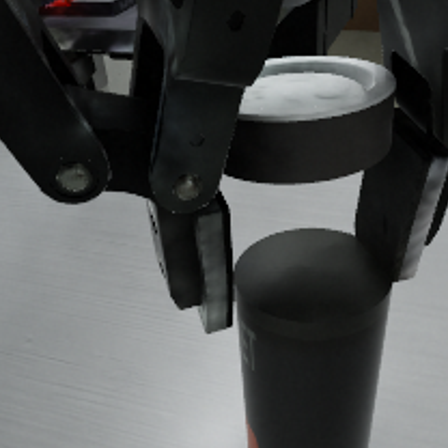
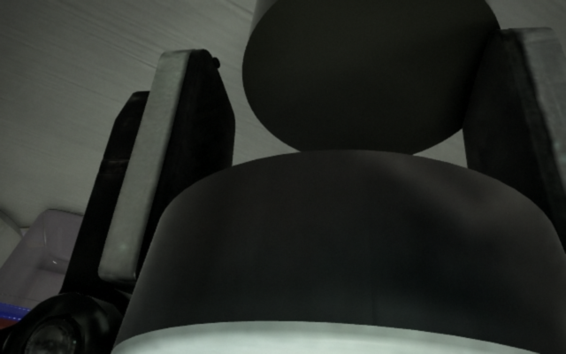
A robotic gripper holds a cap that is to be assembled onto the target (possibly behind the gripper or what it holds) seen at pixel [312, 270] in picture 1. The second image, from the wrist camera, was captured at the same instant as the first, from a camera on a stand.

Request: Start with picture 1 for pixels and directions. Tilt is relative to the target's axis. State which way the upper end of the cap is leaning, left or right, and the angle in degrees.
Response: Left, 2 degrees
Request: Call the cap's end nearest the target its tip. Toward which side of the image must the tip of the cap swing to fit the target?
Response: Left
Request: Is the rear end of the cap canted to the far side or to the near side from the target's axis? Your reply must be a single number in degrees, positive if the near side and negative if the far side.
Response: -3
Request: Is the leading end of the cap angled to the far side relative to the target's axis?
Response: no
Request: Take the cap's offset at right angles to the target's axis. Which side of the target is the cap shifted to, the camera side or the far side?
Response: The far side, 1 mm.
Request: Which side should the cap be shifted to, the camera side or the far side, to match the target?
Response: The camera side, 1 mm.
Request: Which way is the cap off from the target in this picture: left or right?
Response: left
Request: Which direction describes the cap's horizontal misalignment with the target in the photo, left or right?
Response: Left
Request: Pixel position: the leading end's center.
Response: (295,144)
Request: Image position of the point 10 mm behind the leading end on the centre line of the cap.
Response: (294,97)
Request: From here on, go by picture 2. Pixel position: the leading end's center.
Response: (342,275)
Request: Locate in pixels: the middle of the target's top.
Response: (364,88)
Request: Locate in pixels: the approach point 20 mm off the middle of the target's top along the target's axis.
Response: (370,190)
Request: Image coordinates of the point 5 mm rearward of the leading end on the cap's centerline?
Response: (341,321)
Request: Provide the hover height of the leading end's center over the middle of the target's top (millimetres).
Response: 33 mm
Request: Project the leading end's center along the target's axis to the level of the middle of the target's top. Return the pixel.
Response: (341,74)
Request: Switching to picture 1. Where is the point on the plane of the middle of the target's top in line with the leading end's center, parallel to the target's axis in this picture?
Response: (294,267)
